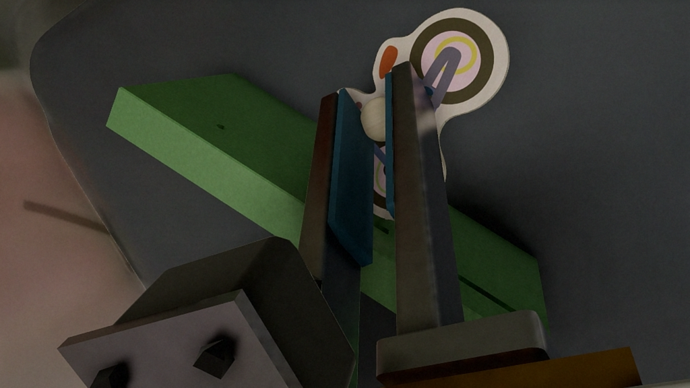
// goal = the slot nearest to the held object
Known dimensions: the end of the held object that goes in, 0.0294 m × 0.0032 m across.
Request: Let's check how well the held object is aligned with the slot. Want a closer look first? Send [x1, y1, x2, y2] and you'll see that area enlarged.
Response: [220, 0, 580, 360]
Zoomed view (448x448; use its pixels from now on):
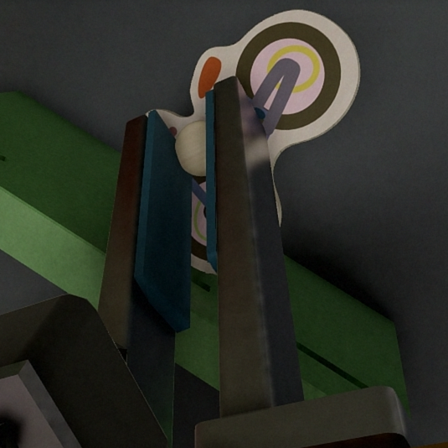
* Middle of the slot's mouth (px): (163, 260)
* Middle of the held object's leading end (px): (190, 264)
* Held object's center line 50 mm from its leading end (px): (290, 100)
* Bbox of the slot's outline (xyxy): [114, 228, 211, 292]
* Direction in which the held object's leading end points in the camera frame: [-0.48, 0.82, 0.32]
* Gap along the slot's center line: 2 mm
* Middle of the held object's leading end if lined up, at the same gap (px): (167, 252)
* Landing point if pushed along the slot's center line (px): (186, 271)
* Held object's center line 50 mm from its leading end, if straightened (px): (290, 101)
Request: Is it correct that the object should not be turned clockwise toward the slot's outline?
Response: Yes
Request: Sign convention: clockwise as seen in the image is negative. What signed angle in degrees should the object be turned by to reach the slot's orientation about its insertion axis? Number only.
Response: 8
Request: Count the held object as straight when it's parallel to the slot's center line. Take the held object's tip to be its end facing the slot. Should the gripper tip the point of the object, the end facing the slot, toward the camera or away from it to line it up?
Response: Away from it
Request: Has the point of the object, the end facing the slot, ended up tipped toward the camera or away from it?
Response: Toward the camera
